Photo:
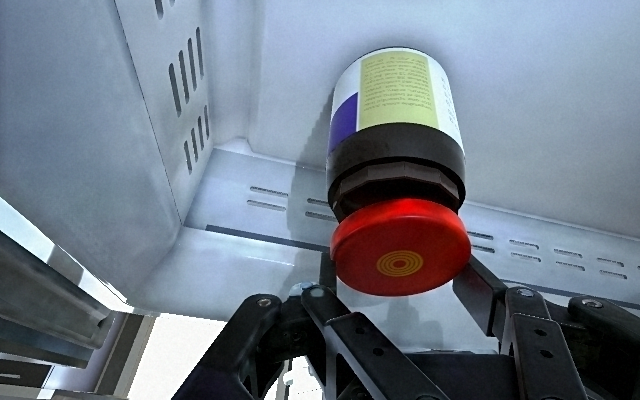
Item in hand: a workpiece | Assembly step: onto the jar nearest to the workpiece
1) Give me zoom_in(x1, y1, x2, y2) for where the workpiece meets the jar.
zoom_in(330, 150, 530, 350)
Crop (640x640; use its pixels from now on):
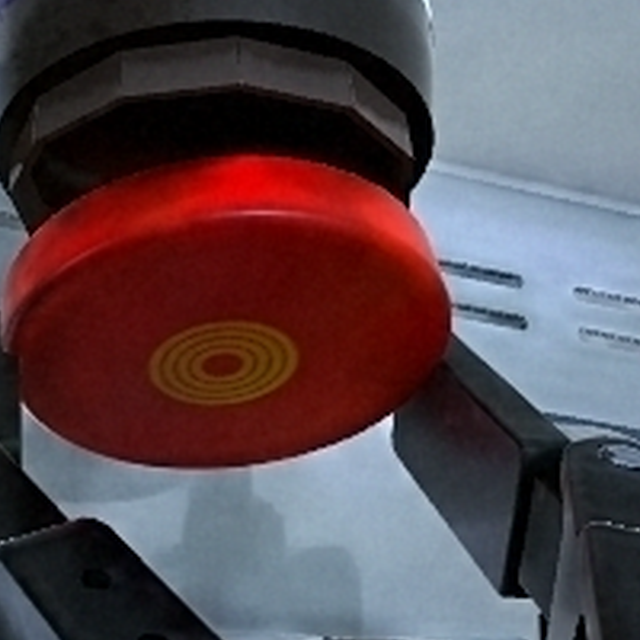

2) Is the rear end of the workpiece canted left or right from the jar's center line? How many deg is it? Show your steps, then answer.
Leading end at (210, 304)
10 mm back along its center line: (221, 359)
If it were straight, that would be at (213, 365)
The difference has a component of 8.3 px right
At about 7.06 px/mm, that's 8.3 / 7.06 = 1.2 mm
Its rear end leans asin(1.2 / 10) = 7° that way, so its leading end points left
Answer: Right, 7°

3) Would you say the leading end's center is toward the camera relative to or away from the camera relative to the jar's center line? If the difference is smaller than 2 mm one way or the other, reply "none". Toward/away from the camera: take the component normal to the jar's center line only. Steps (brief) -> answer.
Leading end at (210, 304), jar at (204, 207)
Gap along the axis ≈ 8.8 mm
Pushed straight on, it lands at (209, 253)
Its miss has a component of 46.0 px away from the camera
Scale that way ≈ 3.34 px/mm
Offset = 46.0 / 3.34 = 13.8 mm
Answer: Away

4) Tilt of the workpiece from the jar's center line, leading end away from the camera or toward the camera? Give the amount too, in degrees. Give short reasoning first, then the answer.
Leading end at (210, 304)
10 mm back along its center line: (221, 359)
If it were straight, that would be at (213, 365)
The difference has a component of 5.0 px toward the camera
At about 2.75 px/mm, that's 5.0 / 2.75 = 1.8 mm
Its rear end leans asin(1.8 / 10) = 10° that way, so its leading end points away from the camera
Answer: Away, 10°

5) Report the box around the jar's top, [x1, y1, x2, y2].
[12, 86, 414, 295]

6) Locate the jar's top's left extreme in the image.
(12, 212)

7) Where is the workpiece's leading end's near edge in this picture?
(200, 155)

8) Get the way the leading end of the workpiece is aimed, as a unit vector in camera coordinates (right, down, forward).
[0.02, -0.70, 0.72]

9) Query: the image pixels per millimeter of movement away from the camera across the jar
3.6

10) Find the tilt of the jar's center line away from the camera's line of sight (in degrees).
58°
